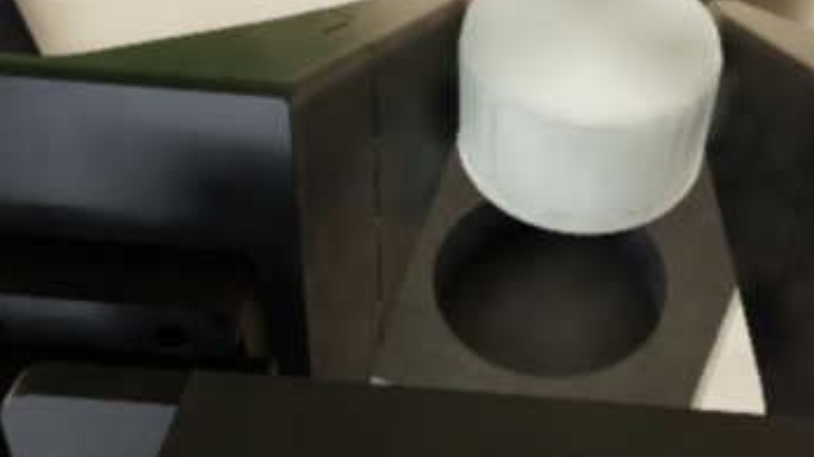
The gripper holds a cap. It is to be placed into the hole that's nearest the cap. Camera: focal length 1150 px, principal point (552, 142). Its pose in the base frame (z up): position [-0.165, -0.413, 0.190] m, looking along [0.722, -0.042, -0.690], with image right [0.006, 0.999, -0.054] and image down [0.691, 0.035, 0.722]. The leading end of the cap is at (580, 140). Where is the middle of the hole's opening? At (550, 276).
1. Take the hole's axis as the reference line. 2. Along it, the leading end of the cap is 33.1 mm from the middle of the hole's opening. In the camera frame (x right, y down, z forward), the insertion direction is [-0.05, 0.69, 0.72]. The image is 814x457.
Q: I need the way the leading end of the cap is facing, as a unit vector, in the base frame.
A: [1.00, -0.06, -0.02]

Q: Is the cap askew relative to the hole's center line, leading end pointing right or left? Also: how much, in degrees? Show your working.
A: Leading end at (580, 140)
10 mm back along its center line: (586, 86)
If it were straight, that would be at (585, 85)
The difference has a component of 0.2 px right
At about 7.89 px/mm, that's 0.2 / 7.89 = 0.0 mm
Its tail end leans asin(0.0 / 10) = 0° that way
So: 0°

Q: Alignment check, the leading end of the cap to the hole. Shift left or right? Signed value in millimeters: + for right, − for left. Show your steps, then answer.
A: Leading end at (580, 140), hole at (550, 276)
Gap along the axis ≈ 33.1 mm
Pushed straight in, it lands at (565, 288)
Its miss has a component of 15.7 px right
Scale that way ≈ 6.47 px/mm
Offset = 15.7 / 6.47 = 2.4 mm
So: -2.4

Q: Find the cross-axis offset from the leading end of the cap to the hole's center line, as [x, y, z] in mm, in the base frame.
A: [-0.1, -2.4, -2.0]

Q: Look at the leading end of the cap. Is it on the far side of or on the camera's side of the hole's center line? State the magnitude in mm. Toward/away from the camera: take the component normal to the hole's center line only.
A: camera's side, 2.0 mm

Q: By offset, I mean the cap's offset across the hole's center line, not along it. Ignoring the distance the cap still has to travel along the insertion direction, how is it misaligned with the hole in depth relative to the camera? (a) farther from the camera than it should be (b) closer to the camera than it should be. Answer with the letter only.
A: b

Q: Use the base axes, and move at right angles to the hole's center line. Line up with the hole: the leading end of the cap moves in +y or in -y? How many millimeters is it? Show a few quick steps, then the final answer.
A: Move right ≈ -2.4 mm, along [0.06, 1.00, 0.03]
Move away from the camera ≈ 2.0 mm, along [0.00, 0.03, -1.00]
y: -2.4 × 1.0 + 2.0 × 0.03 = -2.3 mm
So: -y, 2.3 mm

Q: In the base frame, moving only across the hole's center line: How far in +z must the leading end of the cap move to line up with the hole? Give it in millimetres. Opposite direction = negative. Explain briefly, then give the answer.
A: Move right ≈ -2.4 mm, along [0.06, 1.00, 0.03]
Move away from the camera ≈ 2.0 mm, along [0.00, 0.03, -1.00]
z: -2.4 × 0.03 + 2.0 × -1.0 = -2.1 mm
So: -2.1
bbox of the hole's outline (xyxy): [432, 188, 666, 377]
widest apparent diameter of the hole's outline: 235 px
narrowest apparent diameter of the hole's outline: 188 px
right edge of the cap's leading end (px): (701, 151)
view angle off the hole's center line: 37°
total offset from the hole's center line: 3.1 mm
